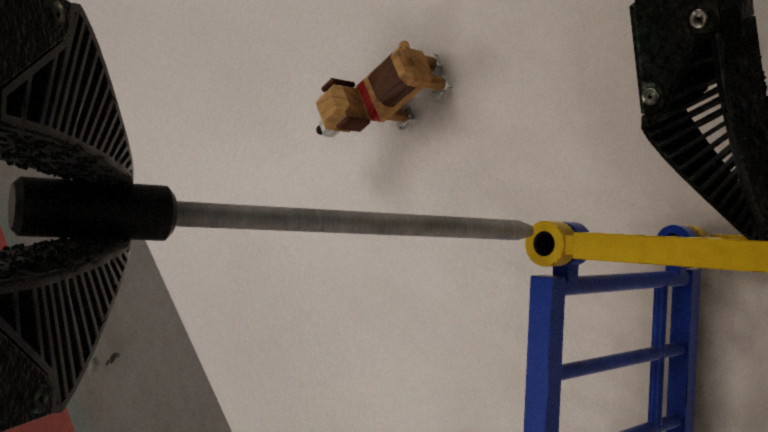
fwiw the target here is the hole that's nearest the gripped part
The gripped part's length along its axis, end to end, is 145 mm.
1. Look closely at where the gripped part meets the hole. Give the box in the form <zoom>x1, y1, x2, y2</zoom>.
<zoom>450, 180, 600, 330</zoom>
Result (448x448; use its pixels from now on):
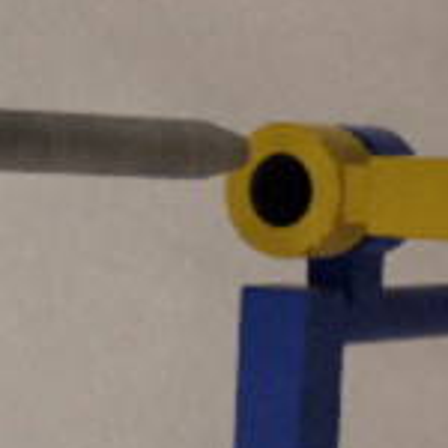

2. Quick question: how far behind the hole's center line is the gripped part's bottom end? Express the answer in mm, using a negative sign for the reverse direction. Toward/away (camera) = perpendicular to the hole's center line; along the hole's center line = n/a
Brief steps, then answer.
Leading end at [239, 151], hole at [280, 190]
Gap along the axis ≈ 7.6 mm
Pushed straight in, it lands at [280, 152]
Its miss has a component of 0.1 px away from the viewer
Scale that way ≈ 8.35 px/mm
Offset = 0.1 / 8.35 = 0.0 mm
So: 0.0

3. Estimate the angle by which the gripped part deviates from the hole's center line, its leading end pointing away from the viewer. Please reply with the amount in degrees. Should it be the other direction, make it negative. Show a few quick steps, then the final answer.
Leading end at [239, 151]
20 mm back along its center line: [79, 144]
If it were straight, that would be at [121, 150]
The difference has a component of 46.7 px away from the viewer
At about 8.46 px/mm, that's 46.7 / 8.46 = 5.5 mm
Its tail end leans asin(5.5 / 20) = 16° that way, so its leading end points toward the viewer
So: -16

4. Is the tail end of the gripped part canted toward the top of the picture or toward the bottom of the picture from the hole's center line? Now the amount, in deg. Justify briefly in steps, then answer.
Leading end at [239, 151]
20 mm back along its center line: [79, 144]
If it were straight, that would be at [121, 150]
The difference has a component of 6.3 px toward the top of the picture
At about 10.45 px/mm, that's 6.3 / 10.45 = 0.6 mm
Its tail end leans asin(0.6 / 20) = 2° that way, so its leading end points toward the bottom of the picture
So: Up, 2 degrees
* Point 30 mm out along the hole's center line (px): [105, 191]
